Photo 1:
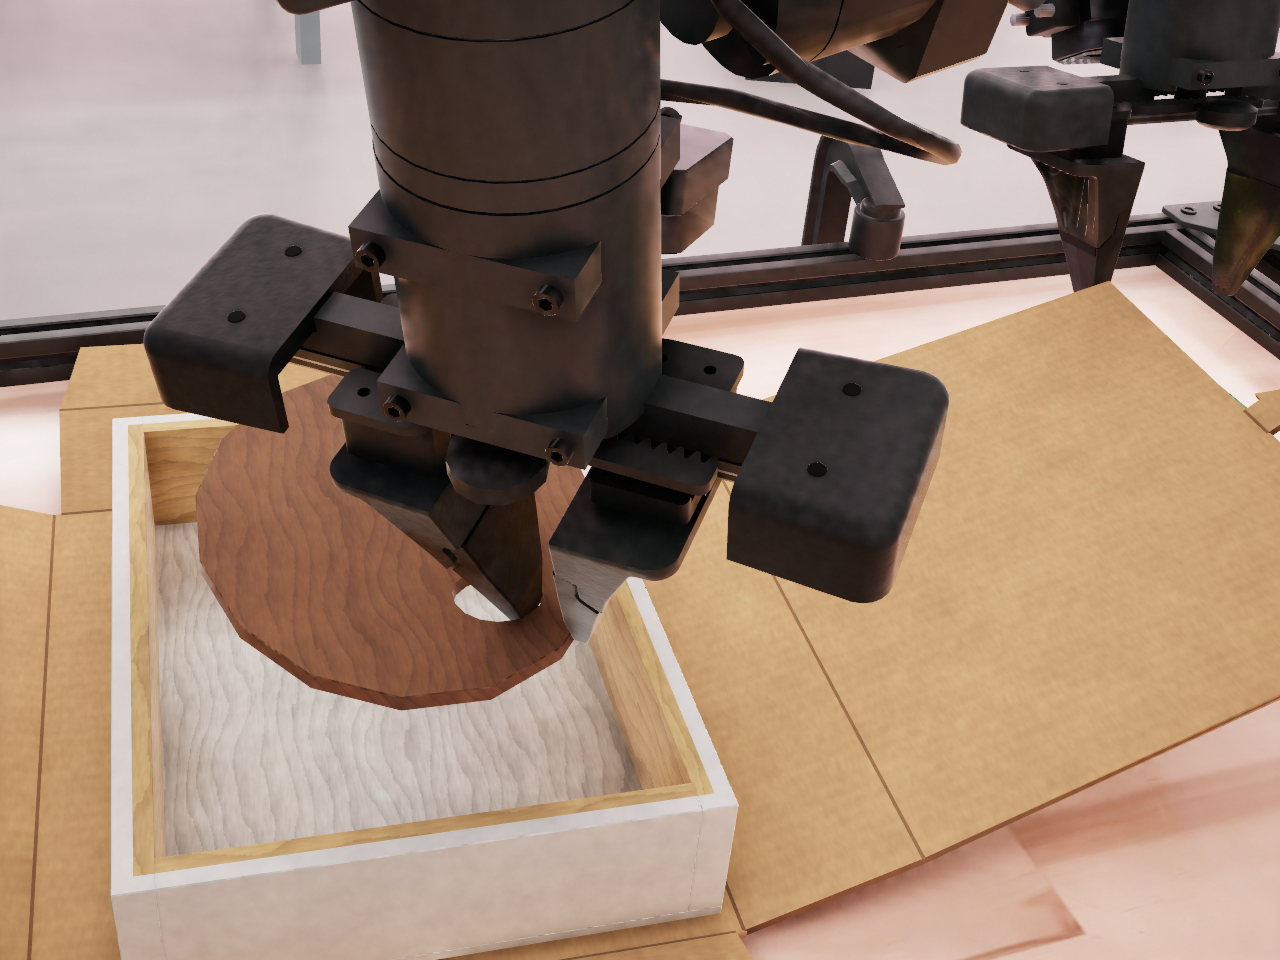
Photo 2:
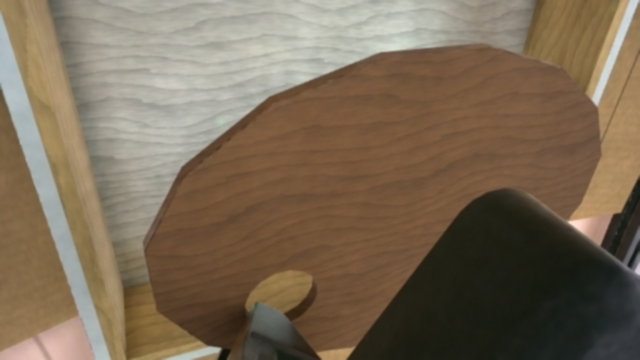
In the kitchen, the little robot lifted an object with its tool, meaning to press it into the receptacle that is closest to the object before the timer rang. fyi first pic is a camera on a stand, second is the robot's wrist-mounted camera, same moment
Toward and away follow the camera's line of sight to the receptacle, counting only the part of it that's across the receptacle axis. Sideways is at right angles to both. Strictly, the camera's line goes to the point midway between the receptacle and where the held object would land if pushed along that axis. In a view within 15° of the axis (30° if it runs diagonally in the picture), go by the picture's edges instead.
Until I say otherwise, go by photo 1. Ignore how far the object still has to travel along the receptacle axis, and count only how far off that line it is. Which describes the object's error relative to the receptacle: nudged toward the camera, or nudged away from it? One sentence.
It's nudged away from the camera.

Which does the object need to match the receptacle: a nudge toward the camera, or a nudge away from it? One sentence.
It needs a nudge toward the camera.

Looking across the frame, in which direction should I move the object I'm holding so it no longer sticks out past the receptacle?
To the left.

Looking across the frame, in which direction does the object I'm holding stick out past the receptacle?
To the right.

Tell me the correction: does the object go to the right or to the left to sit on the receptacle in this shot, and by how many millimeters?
To the left, 5.0 millimeters
